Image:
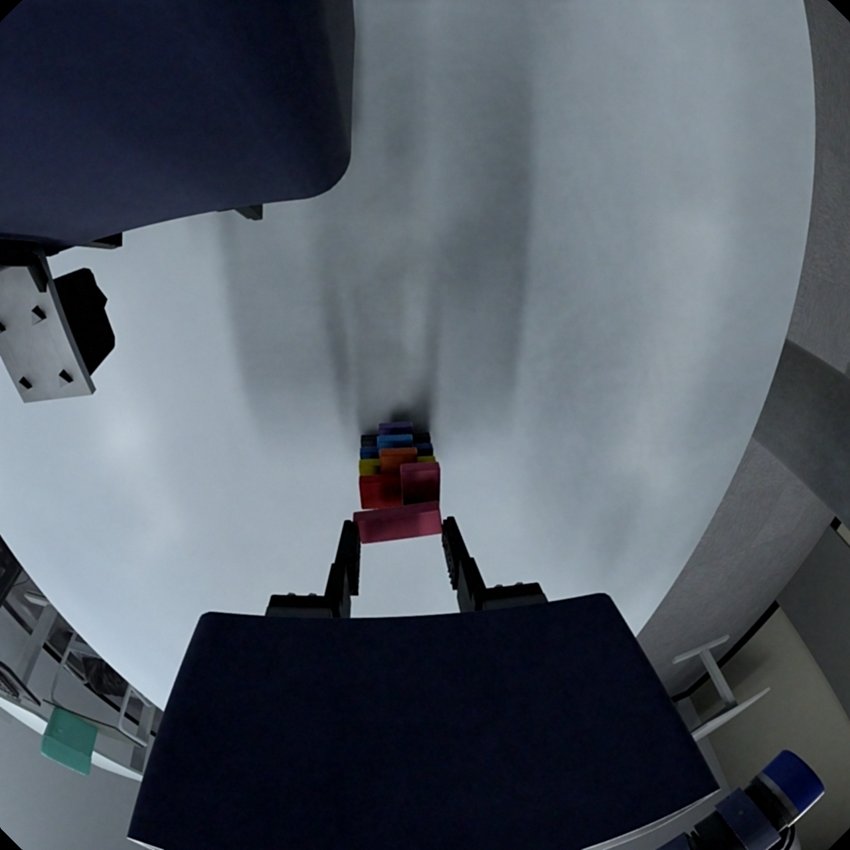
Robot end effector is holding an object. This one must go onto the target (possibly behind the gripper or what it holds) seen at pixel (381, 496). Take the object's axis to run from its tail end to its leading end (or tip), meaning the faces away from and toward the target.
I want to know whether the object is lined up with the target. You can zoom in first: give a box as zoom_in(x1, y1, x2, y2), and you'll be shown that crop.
zoom_in(340, 430, 490, 580)
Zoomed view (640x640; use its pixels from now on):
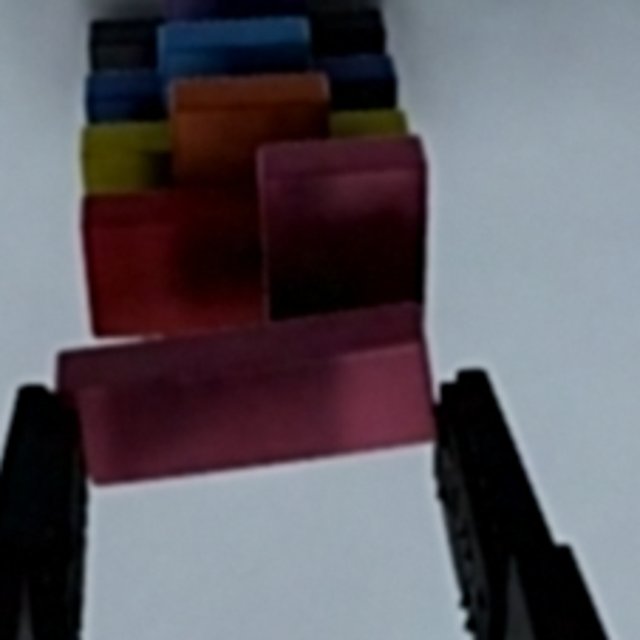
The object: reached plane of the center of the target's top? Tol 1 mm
No
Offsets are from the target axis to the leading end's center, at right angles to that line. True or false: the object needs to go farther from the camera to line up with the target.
False
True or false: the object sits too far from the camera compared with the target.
True
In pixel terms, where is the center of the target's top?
(175, 281)
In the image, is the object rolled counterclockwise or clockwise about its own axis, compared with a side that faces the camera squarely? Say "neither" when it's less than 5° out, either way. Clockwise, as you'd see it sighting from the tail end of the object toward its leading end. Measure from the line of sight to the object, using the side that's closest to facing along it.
Counterclockwise
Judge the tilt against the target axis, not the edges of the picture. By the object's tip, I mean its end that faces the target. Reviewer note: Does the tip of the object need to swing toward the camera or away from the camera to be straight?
The tip needs to swing 6° away from the camera.
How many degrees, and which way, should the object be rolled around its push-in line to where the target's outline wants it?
9° clockwise.
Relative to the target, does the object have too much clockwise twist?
No.
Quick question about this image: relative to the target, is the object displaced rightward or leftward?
It's displaced rightward.
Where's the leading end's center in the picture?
(249, 376)
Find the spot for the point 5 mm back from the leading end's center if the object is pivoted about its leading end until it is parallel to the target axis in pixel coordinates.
(251, 405)
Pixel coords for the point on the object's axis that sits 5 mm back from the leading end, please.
(251, 409)
